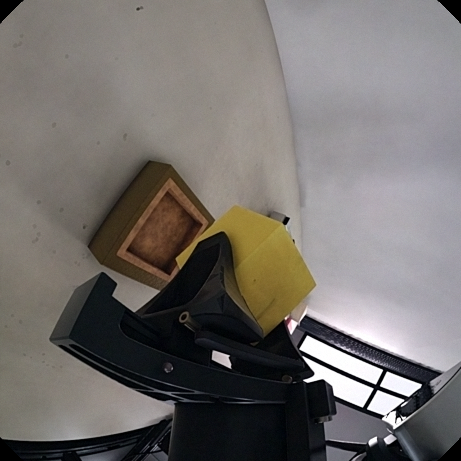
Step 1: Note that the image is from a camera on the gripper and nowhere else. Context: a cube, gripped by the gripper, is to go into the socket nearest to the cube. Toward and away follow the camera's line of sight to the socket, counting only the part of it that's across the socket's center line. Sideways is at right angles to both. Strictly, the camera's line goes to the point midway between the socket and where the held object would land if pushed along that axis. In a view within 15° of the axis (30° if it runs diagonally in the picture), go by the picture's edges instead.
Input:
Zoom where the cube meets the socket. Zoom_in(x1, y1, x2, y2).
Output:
zoom_in(90, 90, 360, 360)
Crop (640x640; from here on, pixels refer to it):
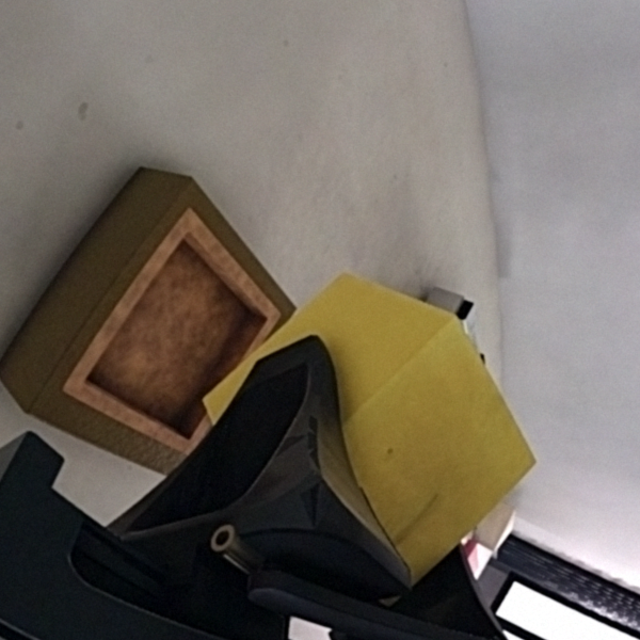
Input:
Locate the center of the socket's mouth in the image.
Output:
(186, 346)
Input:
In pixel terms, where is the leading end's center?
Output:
(326, 396)
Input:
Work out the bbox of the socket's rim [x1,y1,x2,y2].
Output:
[83, 230, 268, 440]
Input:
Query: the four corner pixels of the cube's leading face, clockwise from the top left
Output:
(201, 398), (343, 270), (430, 392), (312, 501)
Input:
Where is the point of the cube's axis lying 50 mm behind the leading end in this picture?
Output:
(403, 469)
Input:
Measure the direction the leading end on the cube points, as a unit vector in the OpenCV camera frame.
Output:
[-0.40, -0.27, 0.88]
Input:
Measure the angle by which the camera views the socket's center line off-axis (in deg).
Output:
44°
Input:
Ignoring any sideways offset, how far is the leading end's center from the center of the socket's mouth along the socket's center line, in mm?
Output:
51.2 mm
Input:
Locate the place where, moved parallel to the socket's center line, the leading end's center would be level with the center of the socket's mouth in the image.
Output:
(225, 342)
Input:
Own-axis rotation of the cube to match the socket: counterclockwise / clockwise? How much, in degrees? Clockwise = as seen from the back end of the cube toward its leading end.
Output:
Counterclockwise, 7°
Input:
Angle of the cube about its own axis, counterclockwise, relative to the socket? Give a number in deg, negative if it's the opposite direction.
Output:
-7
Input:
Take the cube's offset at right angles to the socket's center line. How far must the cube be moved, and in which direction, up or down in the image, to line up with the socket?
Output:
8.2 mm down
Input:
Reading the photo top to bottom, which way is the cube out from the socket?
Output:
Toward the top
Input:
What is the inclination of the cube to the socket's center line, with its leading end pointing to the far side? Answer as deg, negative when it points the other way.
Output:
29
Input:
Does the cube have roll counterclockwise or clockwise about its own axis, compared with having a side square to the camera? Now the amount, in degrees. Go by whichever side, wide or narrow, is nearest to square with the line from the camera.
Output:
Clockwise, 4°
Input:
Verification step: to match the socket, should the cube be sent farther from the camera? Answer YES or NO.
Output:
NO
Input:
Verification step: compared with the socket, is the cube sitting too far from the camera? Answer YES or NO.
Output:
YES
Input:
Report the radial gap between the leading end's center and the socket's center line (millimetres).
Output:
19.4 mm
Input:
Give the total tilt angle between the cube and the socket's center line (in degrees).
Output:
31°
